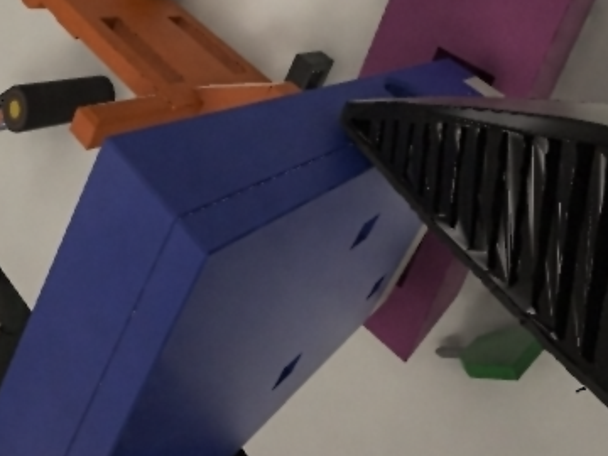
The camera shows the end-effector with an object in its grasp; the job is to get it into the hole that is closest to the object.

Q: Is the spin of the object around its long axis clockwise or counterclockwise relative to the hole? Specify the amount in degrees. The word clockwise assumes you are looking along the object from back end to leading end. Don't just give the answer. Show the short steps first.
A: Across its leading end, its midline runs from [391, 160] to [443, 202]
Matched to the hole, that would run from [390, 163] to [444, 200]
So it's rolled about 6° clockwise
Answer: clockwise, 6 degrees

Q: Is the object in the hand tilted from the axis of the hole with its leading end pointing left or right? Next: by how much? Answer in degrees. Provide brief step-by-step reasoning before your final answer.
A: Leading end at [416, 181]
50 mm back along its center line: [319, 247]
If it were straight, that would be at [317, 245]
The difference has a component of 1.9 px right
At about 3.81 px/mm, that's 1.9 / 3.81 = 0.5 mm
Its back end leans asin(0.5 / 50) = 1° that way, so its leading end points left
Answer: left, 1 degree

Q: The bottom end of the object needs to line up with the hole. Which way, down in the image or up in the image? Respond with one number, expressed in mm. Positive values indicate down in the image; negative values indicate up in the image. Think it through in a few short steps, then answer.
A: Leading end at [416, 181], hole at [419, 168]
Gap along the axis ≈ 8.0 mm
Pushed straight in, it lands at [427, 173]
Its miss has a component of 4.1 px down in the image
Scale that way ≈ 3.19 px/mm
Offset = 4.1 / 3.19 = 1.3 mm
Answer: -1.3
